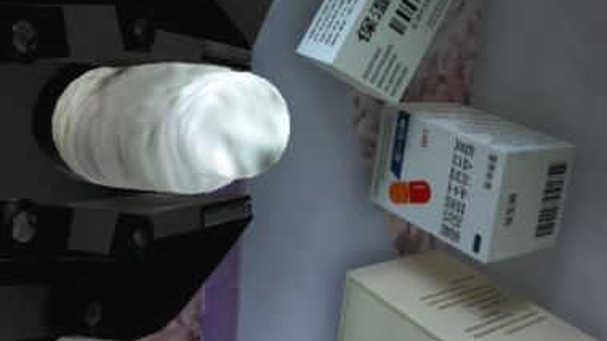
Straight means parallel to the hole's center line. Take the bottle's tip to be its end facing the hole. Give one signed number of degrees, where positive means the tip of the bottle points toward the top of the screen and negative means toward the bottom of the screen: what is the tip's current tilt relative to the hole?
-12
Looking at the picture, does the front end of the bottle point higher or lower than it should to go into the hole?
lower
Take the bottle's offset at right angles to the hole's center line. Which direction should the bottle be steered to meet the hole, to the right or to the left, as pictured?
It should be steered to the right.
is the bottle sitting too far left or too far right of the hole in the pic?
too far left
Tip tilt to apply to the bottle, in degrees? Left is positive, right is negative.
-14°
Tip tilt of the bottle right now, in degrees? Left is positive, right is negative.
+14°
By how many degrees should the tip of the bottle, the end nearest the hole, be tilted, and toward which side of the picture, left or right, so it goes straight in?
14° to the right
